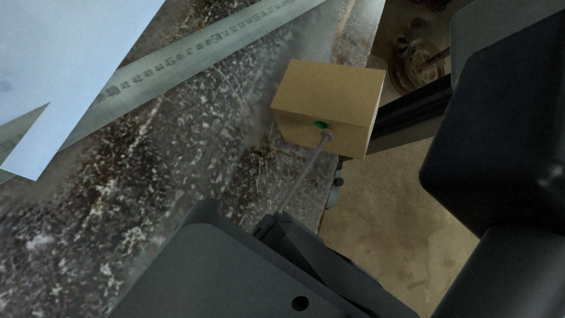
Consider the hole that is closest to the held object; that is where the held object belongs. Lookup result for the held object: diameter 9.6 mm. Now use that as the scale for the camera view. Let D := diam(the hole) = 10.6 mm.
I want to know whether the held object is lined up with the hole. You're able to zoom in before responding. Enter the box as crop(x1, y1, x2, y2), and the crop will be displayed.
crop(290, 100, 390, 200)
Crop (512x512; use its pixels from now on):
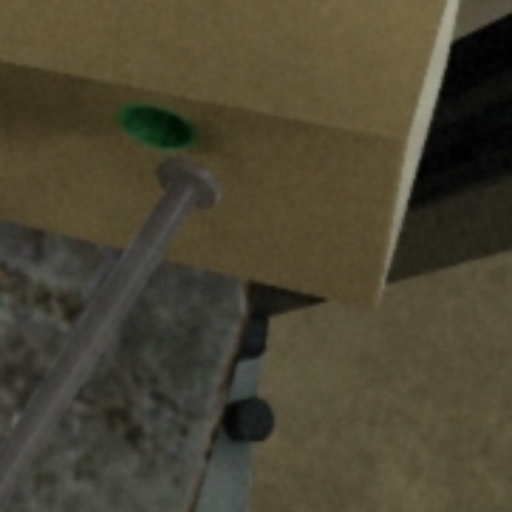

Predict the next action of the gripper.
Swing the held object's tail end 12° to the right, pivoting on its leading end. Shift the held object 7.2 mm to the left and 3.4 mm away from the viewer. Then slide it straight in.
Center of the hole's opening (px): (157, 127)
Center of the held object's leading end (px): (194, 173)
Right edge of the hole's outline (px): (192, 138)
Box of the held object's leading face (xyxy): [164, 151, 224, 195]
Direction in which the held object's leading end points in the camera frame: [0.53, -0.79, 0.31]
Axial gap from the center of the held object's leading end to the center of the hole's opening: 7.0 mm
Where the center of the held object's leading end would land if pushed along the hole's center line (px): (208, 132)
